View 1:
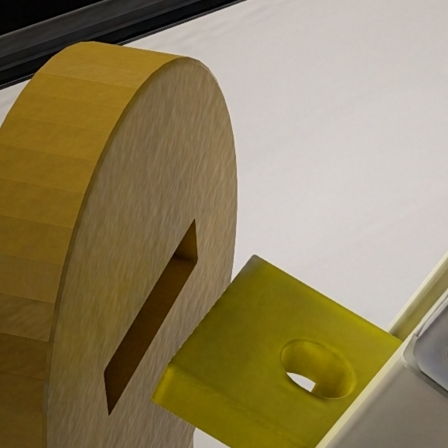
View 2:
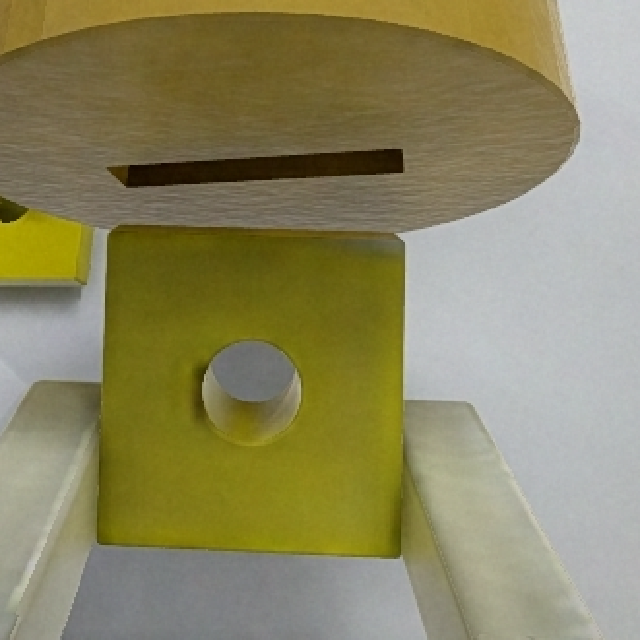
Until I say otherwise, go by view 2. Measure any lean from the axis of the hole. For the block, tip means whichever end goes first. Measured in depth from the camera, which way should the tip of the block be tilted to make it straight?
Away from the camera
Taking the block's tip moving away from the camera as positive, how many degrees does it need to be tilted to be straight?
22°
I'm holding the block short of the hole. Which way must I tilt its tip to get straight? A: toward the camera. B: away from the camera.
B
